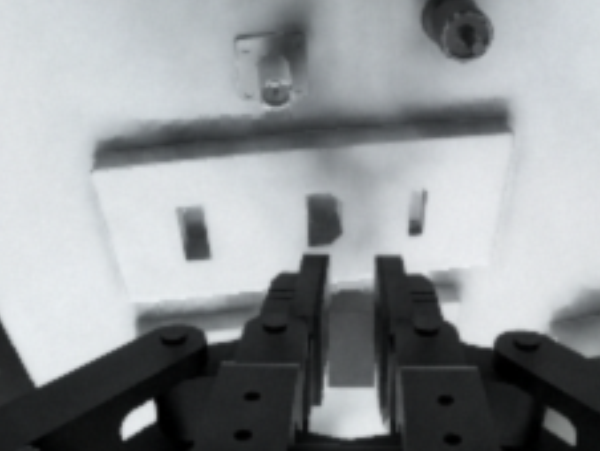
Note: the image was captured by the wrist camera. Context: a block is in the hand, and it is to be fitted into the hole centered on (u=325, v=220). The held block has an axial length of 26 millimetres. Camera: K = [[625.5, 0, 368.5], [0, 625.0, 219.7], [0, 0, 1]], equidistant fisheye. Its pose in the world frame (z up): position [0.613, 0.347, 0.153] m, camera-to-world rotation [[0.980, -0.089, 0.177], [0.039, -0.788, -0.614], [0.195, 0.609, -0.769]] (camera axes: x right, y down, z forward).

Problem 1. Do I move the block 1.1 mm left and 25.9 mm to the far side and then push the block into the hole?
No. That move goes the wrong way. Swing the block's rear end 5° right and 28° to the far side, pivoting on its leading end. Move the block 1.1 mm left and 25.9 mm to the near side. Then guide it straight in.
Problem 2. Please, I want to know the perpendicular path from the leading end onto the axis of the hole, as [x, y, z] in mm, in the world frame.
[-5.7, 25.3, 0.0]
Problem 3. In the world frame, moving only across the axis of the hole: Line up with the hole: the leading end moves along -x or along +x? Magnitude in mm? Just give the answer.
-x, 5.7 mm
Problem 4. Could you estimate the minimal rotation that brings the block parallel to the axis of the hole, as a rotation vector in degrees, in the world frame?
[27, 11, 0]
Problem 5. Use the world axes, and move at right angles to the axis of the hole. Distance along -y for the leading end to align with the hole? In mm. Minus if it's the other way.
-25.3
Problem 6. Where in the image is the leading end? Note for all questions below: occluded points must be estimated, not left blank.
(352, 316)
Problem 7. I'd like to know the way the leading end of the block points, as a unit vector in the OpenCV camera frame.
[-0.01, -0.19, 0.98]
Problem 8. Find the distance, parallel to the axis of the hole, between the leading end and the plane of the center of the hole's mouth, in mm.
14.6 mm
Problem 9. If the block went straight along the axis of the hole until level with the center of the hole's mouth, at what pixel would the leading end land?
(343, 282)
